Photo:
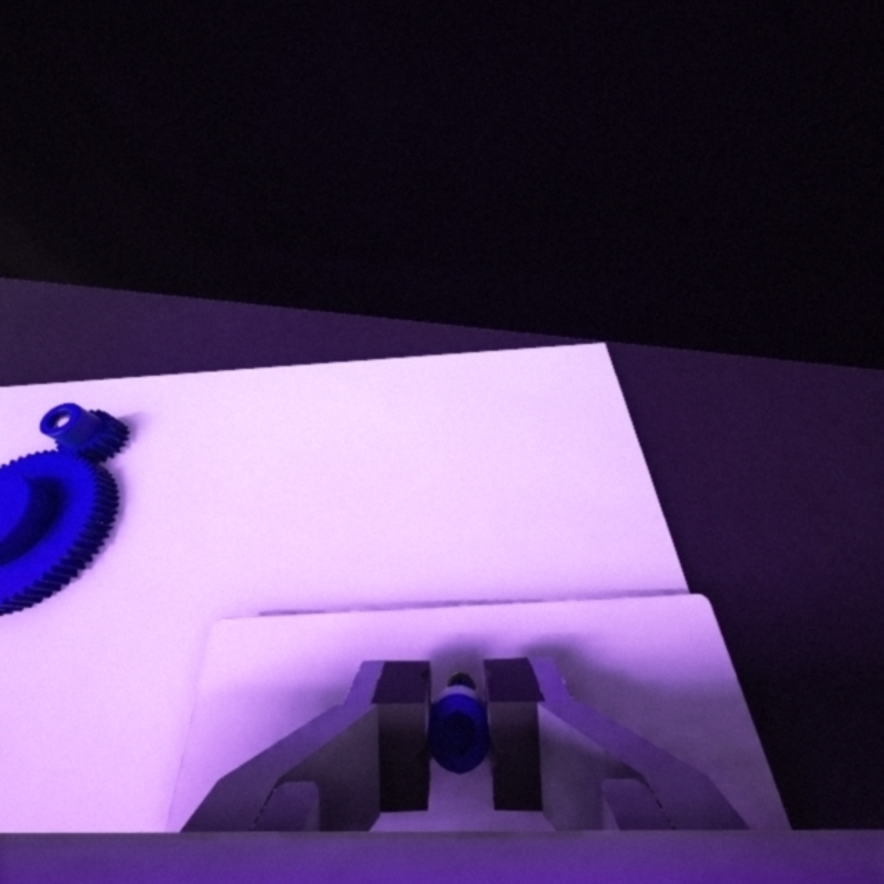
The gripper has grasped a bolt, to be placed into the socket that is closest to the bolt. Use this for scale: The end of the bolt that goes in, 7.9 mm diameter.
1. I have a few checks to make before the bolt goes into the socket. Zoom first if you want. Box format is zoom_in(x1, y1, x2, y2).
zoom_in(410, 650, 550, 790)
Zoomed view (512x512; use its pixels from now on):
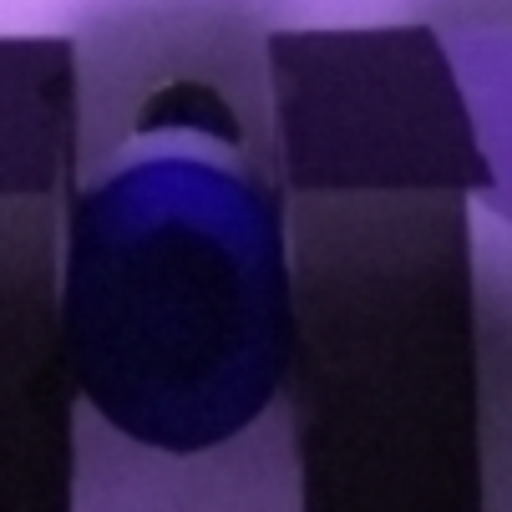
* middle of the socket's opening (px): [184, 151]
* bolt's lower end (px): [185, 167]
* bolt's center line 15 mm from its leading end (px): [181, 228]
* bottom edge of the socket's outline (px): [186, 225]
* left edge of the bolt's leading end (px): [129, 166]
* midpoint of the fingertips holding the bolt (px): [174, 142]
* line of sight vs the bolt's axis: 12°

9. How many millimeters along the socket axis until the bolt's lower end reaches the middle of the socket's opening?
Hard to tell from nearly end-on: probably 0 to 9 mm. A side view would help.
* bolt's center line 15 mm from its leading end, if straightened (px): [182, 198]
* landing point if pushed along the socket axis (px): [187, 156]

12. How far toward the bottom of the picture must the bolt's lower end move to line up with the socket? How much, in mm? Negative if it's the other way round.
0

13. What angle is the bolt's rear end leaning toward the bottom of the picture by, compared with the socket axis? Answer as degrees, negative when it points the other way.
6

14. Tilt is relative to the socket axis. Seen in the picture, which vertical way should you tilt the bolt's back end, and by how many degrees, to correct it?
Up, 6°
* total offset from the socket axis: 0 mm
